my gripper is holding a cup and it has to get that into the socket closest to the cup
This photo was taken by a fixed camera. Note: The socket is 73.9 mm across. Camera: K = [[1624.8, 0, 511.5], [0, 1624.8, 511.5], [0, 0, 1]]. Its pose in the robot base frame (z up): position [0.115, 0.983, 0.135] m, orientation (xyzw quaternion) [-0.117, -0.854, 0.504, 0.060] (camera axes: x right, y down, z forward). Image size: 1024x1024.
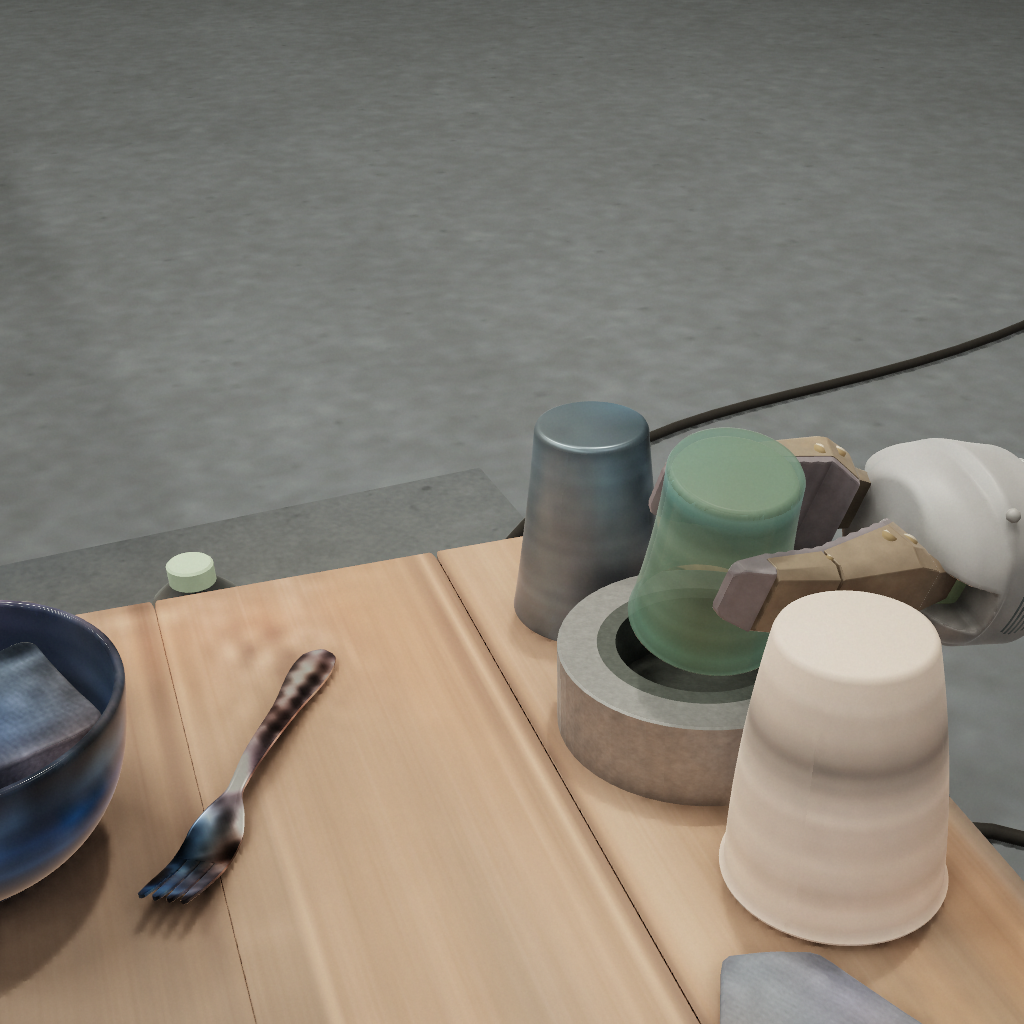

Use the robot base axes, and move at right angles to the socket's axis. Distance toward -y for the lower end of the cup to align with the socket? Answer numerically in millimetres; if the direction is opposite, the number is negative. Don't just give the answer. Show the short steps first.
Move to the right ≈ -2.5 mm, along [-0.92, 0.38, 0.00]
Move further from the camera ≈ -5.8 mm, along [-0.38, -0.92, 0.00]
y: -2.5 × 0.38 + -5.8 × -0.92 = 4.4 mm
Answer: -4.4

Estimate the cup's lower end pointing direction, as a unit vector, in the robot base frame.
[0.01, -0.23, -0.97]

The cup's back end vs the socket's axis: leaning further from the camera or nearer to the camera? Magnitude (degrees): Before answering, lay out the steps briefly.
Lower end at [707, 617]
50 mm back along its center line: [724, 532]
If it were straight, that would be at [712, 516]
The difference has a component of 12.4 px nearer to the camera
At about 1.18 px/mm, that's 12.4 / 1.18 = 10.5 mm
Its back end leans asin(10.5 / 50) = 12° that way, so its lower end points further from the camera
Answer: Nearer, 12°

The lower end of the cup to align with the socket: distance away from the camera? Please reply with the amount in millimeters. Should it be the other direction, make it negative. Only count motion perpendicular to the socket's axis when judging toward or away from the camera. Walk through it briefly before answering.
Lower end at [707, 617], socket at [700, 642]
Gap along the axis ≈ 9.5 mm
Pushed straight in, it lands at [706, 635]
Its miss has a component of 7.3 px further from the camera
Scale that way ≈ 1.27 px/mm
Offset = 7.3 / 1.27 = 5.7 mm
Answer: -5.7

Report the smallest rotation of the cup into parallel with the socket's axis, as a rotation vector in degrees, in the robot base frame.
[14, 1, 0]

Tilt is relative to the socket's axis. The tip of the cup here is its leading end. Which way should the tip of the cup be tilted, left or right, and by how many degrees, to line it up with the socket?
Right, 6 degrees

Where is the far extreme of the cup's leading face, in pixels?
[711, 562]

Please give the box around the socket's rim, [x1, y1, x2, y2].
[615, 597, 786, 692]
